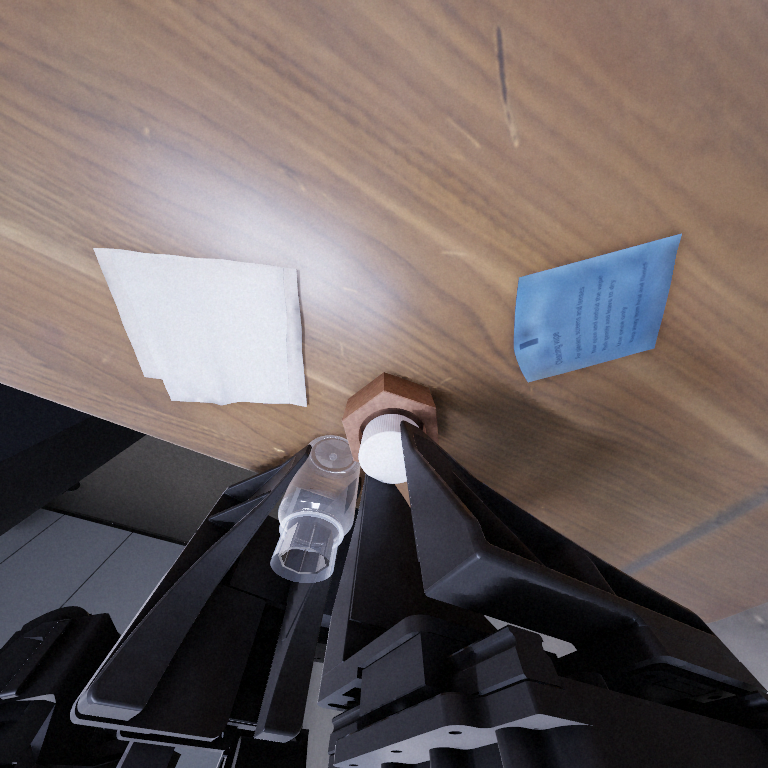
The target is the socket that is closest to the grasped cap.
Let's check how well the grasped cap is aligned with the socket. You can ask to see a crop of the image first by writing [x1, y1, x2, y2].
[340, 370, 450, 480]
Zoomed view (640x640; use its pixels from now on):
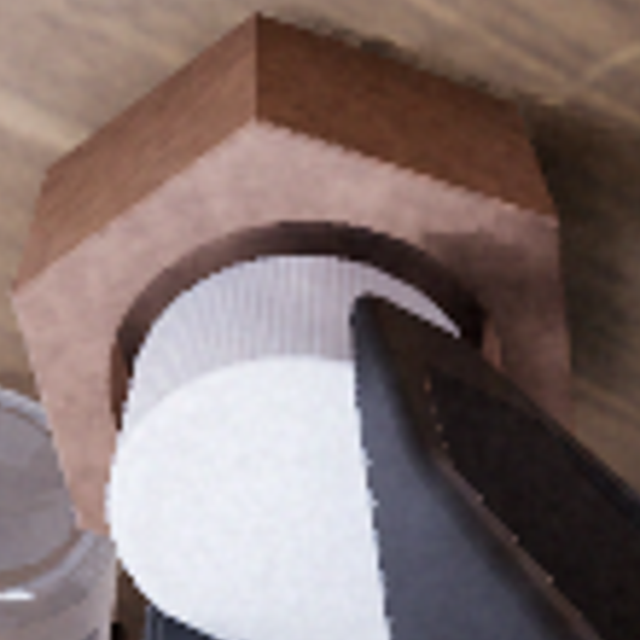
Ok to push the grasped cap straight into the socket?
Not yet. Tilt the grasped cap's tail end 3 deg to the right and 2 deg further from the camera, pivoting on its leading end. Then push it straight in.
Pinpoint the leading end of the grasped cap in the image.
(305, 403)
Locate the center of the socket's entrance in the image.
(304, 387)
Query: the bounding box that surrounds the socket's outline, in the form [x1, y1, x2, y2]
[107, 221, 500, 533]
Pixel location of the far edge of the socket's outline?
(311, 534)
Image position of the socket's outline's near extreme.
(296, 220)
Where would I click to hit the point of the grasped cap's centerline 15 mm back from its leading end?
(301, 500)
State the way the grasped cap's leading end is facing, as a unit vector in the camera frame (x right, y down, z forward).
[0.06, -0.41, 0.91]
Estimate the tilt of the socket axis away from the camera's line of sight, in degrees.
39 deg
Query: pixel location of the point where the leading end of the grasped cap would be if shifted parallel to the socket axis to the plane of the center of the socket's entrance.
(304, 387)
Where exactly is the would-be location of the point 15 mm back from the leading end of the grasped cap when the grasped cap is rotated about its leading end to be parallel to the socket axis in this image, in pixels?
(310, 505)
